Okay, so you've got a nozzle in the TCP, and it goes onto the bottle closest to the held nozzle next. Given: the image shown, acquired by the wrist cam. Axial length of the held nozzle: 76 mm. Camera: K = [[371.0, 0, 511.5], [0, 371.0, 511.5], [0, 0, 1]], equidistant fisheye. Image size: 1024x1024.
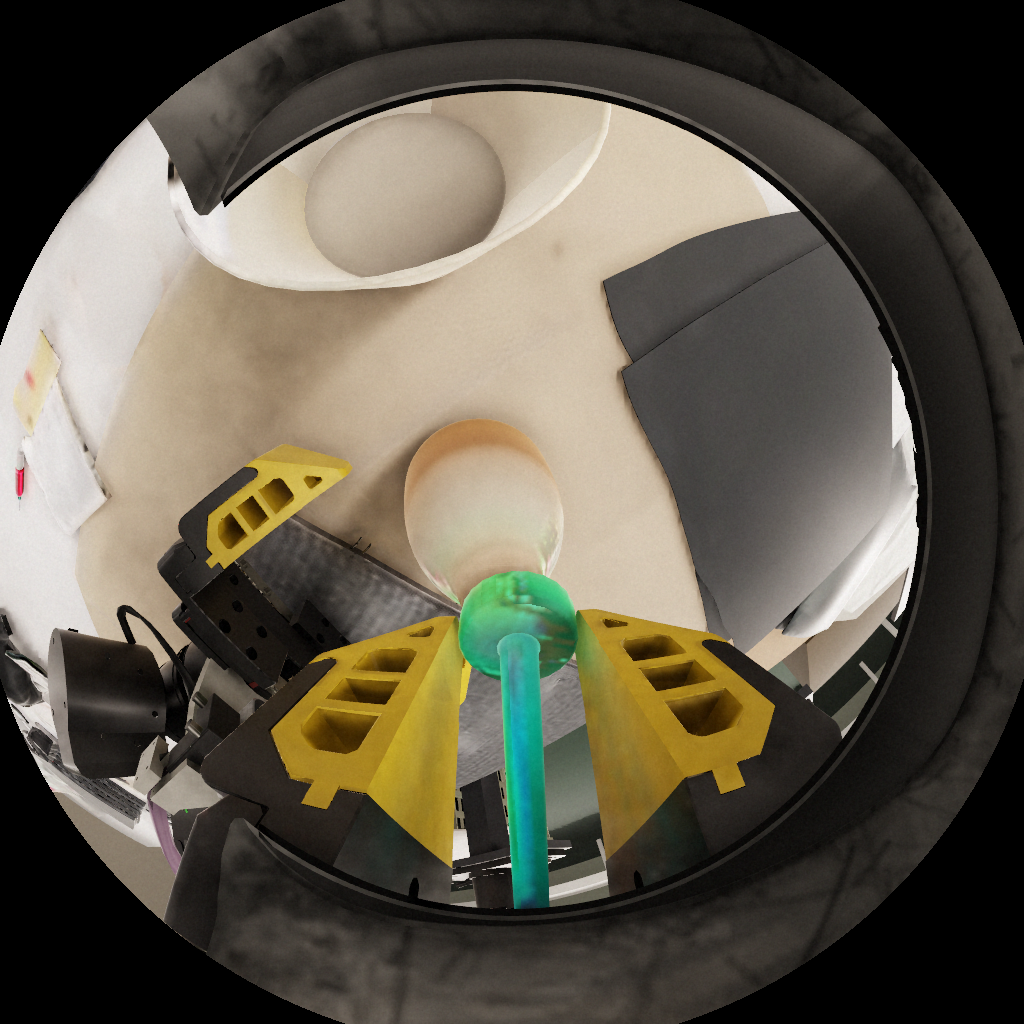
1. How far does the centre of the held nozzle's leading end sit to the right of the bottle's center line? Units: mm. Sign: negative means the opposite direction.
2.8
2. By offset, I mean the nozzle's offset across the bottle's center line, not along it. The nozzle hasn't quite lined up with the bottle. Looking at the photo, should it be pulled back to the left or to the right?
It should be pulled back to the left.
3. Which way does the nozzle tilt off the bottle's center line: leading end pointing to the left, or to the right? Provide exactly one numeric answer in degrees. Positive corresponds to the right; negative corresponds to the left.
9
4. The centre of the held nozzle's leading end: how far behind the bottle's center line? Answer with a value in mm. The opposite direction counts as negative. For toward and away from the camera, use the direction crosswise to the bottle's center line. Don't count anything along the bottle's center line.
2.4
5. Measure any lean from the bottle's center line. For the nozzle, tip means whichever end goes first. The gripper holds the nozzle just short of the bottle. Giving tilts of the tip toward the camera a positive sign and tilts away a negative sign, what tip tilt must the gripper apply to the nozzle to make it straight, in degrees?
+6°
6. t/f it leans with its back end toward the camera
true
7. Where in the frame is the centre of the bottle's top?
x=503, y=601
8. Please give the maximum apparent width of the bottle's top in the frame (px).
84
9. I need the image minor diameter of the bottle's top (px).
62
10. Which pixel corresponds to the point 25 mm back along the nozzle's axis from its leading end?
x=519, y=684
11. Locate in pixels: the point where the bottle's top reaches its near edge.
x=495, y=568
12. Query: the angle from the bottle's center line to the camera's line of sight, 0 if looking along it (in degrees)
42
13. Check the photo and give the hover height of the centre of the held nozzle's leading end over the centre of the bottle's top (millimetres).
5.0
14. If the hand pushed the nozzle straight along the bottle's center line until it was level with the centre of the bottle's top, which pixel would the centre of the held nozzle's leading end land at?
x=514, y=605
